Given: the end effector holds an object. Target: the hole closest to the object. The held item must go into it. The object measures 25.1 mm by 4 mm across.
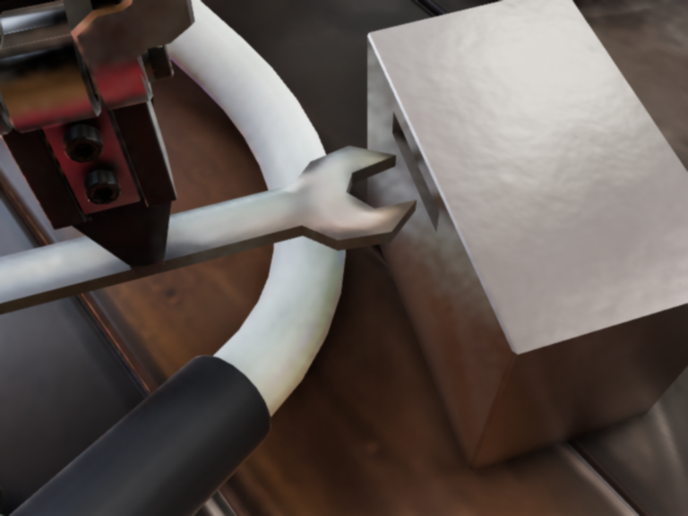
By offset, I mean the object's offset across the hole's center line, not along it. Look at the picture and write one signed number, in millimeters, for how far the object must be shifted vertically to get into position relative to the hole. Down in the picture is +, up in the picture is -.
-2.3 mm
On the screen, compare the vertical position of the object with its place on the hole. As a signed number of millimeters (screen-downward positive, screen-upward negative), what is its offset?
+2.3 mm
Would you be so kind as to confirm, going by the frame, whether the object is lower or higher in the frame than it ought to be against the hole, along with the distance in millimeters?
Lower, 2.3 mm
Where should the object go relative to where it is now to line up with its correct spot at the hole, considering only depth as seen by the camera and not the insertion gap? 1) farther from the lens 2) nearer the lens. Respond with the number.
2
